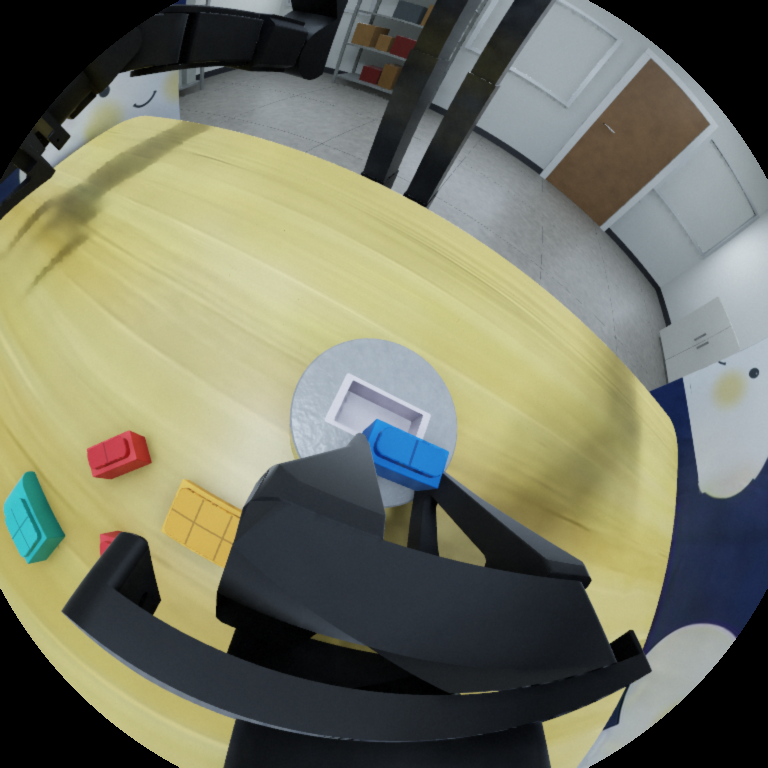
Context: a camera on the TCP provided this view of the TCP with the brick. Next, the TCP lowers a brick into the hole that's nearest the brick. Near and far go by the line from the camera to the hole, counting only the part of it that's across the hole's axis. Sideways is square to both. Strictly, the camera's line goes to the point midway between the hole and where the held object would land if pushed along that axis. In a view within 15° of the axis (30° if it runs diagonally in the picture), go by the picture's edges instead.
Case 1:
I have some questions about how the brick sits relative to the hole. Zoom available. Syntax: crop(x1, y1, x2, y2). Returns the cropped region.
crop(260, 280, 520, 540)
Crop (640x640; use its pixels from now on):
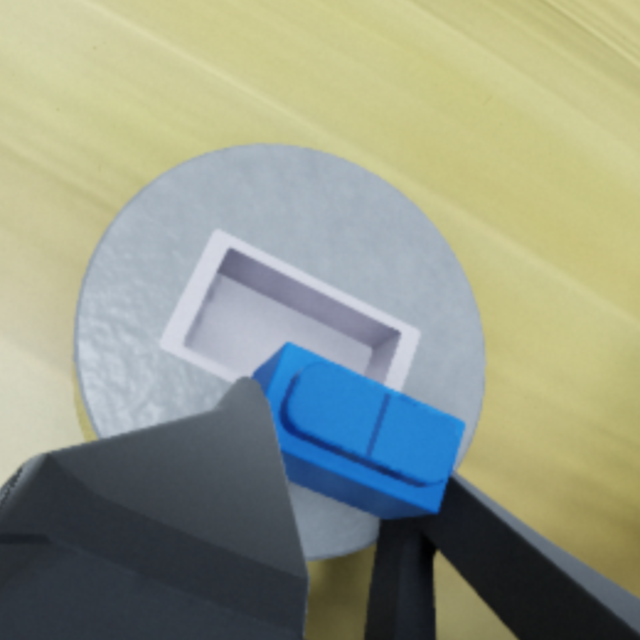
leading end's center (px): (321, 446)
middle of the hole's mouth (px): (297, 339)
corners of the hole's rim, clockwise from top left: (228, 245), (402, 332), (366, 432), (181, 345)
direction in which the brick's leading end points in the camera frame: [-0.31, 0.37, 0.88]
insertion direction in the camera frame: [-0.30, 0.33, 0.89]
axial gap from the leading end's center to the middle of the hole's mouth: 3.9 mm
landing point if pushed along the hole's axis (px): (314, 448)
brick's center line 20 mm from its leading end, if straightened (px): (366, 434)
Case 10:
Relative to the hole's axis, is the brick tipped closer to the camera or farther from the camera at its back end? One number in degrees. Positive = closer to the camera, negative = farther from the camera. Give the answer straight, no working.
-2
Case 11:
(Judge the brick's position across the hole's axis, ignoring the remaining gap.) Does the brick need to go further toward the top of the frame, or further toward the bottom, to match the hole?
Further toward the top
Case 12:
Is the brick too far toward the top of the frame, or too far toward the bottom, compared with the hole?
Too far toward the bottom
